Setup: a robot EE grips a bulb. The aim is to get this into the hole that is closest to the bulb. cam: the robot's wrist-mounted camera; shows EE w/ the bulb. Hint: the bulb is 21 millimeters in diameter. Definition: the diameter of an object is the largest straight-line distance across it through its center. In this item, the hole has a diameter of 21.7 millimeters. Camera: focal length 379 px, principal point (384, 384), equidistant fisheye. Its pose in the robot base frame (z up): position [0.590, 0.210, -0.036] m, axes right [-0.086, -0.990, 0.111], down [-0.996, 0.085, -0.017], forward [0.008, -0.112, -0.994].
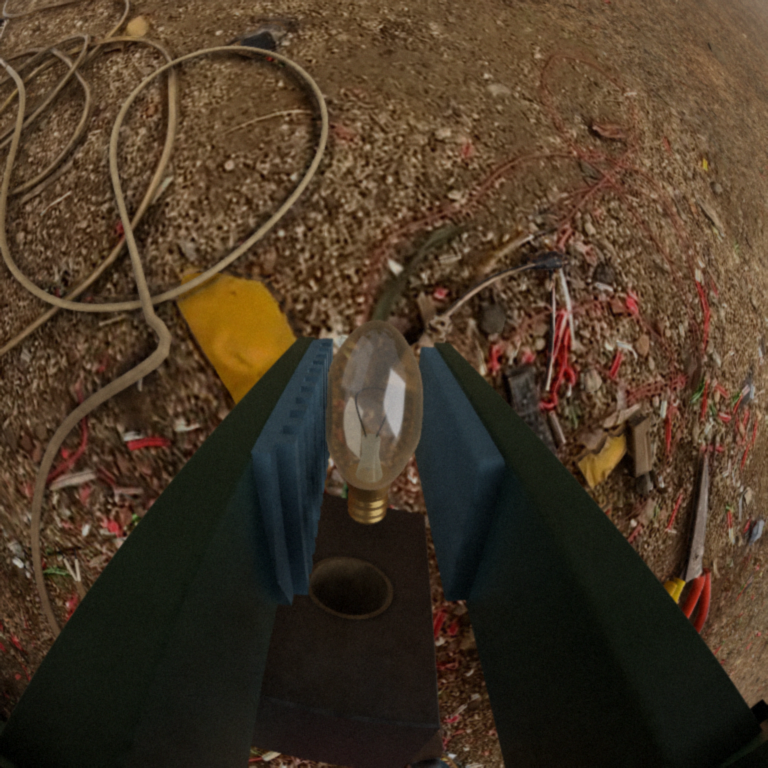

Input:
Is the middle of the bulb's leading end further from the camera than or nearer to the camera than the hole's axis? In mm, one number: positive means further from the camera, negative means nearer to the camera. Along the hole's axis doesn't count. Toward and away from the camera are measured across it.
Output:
-0.2
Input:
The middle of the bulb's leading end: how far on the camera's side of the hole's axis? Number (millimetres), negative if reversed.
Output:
0.2
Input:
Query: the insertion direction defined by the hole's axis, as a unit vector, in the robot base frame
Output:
[-0.92, 0.27, -0.29]
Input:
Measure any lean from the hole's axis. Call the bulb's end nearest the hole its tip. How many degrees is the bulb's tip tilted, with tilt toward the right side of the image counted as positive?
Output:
7.9°
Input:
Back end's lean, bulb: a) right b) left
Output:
b
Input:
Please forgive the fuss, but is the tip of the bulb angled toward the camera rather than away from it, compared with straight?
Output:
No
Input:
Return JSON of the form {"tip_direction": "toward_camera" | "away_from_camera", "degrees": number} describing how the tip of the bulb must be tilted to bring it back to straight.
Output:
{"tip_direction": "toward_camera", "degrees": 8.3}
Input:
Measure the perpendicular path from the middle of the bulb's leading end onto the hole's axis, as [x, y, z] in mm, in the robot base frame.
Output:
[0.0, -0.1, -0.2]
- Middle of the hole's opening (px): (349, 585)
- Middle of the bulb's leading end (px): (366, 519)
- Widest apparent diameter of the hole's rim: 79 px
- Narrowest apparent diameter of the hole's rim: 54 px
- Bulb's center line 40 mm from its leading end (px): (376, 360)
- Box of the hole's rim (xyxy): [310, 559, 388, 615]
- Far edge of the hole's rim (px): (356, 561)
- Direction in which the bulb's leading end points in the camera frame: [-0.07, 0.92, 0.37]
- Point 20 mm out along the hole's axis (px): (363, 531)
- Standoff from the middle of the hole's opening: 24.0 mm
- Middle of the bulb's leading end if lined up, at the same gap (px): (367, 518)
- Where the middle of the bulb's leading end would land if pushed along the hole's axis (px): (349, 586)
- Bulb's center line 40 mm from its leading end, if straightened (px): (406, 358)
